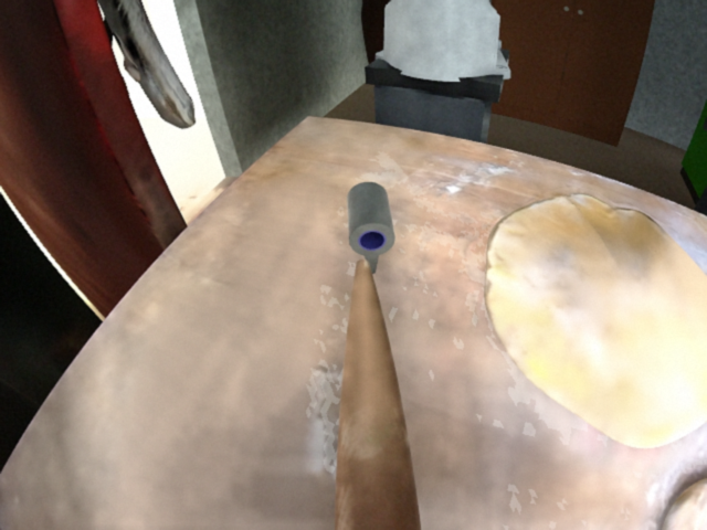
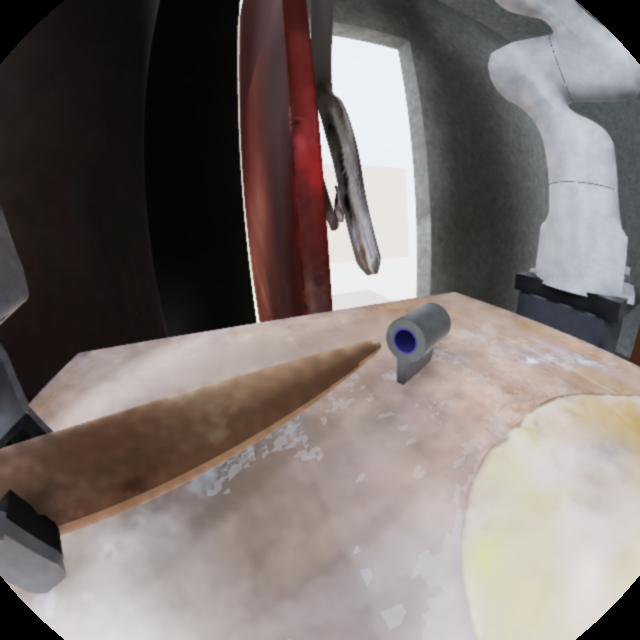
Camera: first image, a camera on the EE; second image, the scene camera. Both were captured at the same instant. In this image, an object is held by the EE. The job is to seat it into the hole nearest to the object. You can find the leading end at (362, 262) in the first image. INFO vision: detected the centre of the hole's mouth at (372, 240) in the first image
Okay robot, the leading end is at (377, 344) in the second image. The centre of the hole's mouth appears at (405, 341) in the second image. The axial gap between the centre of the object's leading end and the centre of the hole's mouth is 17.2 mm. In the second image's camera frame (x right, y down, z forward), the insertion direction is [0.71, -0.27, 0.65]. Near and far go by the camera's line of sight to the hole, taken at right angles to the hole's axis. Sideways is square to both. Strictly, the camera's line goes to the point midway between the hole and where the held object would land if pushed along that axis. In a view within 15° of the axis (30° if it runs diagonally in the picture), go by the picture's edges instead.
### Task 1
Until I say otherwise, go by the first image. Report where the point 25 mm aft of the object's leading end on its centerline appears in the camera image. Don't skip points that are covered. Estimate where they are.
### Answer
(365, 303)

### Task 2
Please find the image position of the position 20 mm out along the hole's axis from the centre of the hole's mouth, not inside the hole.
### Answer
(375, 269)

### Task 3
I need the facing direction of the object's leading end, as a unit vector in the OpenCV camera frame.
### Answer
[-0.03, -0.72, 0.69]

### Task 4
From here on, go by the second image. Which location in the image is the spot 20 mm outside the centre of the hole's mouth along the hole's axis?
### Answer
(383, 355)

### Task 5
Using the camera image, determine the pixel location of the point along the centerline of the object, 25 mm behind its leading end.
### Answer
(342, 362)

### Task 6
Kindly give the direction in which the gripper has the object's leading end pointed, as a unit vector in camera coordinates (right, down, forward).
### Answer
[0.72, -0.24, 0.65]

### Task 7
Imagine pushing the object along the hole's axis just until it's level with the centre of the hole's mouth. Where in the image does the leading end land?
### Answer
(395, 333)

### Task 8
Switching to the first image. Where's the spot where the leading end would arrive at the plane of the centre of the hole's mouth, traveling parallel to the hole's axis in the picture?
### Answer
(360, 237)

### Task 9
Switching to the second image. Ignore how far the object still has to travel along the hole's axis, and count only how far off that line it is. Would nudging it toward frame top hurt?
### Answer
Yes

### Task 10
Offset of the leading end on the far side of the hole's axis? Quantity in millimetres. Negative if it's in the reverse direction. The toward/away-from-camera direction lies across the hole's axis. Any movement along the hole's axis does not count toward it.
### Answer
2

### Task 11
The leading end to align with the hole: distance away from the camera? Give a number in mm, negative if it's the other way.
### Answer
-2

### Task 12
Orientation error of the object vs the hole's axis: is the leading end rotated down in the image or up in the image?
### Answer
down

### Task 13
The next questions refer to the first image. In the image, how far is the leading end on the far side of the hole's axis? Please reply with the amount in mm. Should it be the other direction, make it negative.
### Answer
-3

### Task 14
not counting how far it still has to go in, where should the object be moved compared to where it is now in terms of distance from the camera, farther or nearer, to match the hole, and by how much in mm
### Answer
farther, 3 mm
